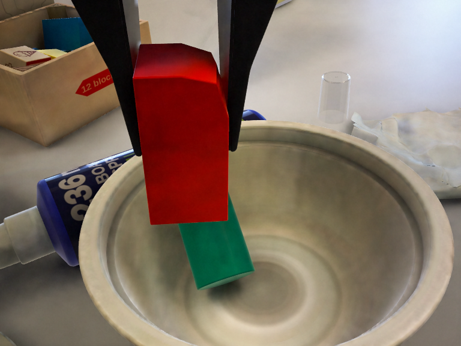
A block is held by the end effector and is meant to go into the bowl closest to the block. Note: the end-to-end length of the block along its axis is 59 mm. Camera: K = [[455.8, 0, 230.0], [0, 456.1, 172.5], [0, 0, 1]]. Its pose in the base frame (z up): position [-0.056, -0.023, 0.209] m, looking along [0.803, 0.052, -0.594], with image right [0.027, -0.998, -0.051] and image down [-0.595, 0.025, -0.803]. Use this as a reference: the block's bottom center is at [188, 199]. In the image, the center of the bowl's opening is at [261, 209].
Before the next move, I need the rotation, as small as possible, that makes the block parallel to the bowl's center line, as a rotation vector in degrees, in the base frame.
[-3, -1, 0]
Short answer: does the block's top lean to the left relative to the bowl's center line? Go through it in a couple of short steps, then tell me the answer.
Bottom at [188, 199]
50 mm back along its center line: [182, 83]
If it were straight, that would be at [173, 84]
The difference has a component of 9.0 px to the right
At about 2.98 px/mm, that's 9.0 / 2.98 = 3.0 mm
Its top leans asin(3.0 / 50) = 3° that way, so its bottom points to the left
So: no
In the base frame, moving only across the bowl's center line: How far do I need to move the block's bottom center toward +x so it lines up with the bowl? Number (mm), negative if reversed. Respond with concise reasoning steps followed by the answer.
Move to the right ≈ 29.9 mm, along [0.08, -1.00, 0.00]
Move away from the viewer ≈ 8.0 mm, along [1.00, 0.08, 0.00]
x: 29.9 × 0.08 + 8.0 × 1.0 = 10.4 mm
So: 10.4
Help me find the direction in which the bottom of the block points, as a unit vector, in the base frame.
[-0.02, 0.06, -1.00]
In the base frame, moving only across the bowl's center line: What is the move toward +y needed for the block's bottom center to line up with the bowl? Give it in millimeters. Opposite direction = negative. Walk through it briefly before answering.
Move to the right ≈ 29.9 mm, along [0.08, -1.00, 0.00]
Move away from the viewer ≈ 8.0 mm, along [1.00, 0.08, 0.00]
y: 29.9 × -1.0 + 8.0 × 0.08 = -29.3 mm
So: -29.3
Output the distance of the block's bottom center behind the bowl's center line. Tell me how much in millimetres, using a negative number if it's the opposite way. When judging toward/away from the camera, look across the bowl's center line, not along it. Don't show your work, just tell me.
-8.0
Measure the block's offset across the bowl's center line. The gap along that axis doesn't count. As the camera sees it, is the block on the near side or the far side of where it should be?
the near side
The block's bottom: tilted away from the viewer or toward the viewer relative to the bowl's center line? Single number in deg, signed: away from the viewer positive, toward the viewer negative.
-1
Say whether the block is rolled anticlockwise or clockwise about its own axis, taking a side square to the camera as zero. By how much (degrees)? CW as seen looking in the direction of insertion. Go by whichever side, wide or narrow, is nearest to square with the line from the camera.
clockwise, 1 degree
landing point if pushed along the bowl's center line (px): [192, 227]
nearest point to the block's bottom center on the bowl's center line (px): [261, 181]
